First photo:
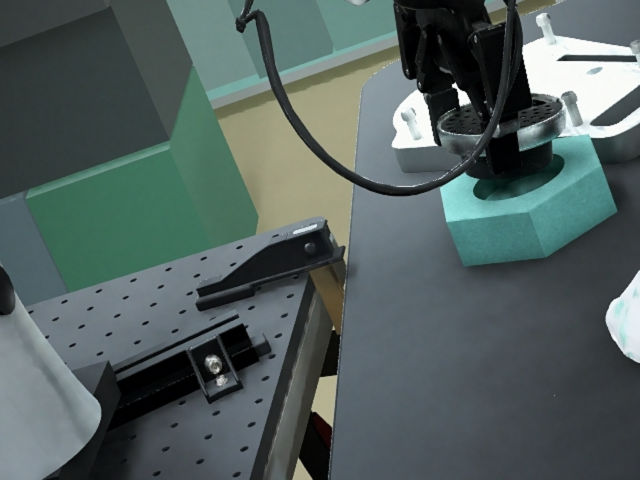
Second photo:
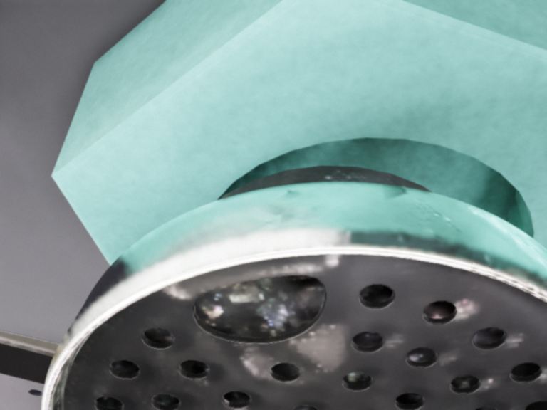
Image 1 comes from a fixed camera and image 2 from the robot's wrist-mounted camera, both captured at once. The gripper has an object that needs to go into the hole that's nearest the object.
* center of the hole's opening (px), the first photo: (518, 176)
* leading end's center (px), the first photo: (508, 164)
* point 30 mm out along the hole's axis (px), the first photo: (504, 138)
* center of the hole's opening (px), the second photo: (363, 255)
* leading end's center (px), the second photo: (327, 291)
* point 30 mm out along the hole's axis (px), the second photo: (371, 391)
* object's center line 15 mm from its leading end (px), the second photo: (329, 350)
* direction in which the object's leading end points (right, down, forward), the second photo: [0.05, -0.61, 0.79]
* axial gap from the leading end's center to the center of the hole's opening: 0.0084 m
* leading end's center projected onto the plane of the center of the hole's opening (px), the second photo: (327, 257)
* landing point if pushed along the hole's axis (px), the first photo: (512, 174)
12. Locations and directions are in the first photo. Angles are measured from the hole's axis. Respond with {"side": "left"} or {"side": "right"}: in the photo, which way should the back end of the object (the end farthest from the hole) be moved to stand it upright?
{"side": "left"}
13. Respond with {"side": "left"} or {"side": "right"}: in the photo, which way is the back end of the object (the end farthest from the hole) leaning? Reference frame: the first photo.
{"side": "right"}
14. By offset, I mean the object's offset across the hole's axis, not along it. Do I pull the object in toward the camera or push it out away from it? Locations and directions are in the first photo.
Pull it in toward the camera, 6.8 mm.
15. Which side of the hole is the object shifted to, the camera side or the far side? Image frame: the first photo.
The far side, 6.8 mm.
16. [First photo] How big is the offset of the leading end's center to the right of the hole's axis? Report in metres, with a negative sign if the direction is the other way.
-0.0033
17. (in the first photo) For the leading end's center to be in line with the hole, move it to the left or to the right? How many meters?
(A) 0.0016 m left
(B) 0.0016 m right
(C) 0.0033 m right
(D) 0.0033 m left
C
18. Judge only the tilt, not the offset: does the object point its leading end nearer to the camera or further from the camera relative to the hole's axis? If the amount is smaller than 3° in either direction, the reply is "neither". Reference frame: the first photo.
nearer
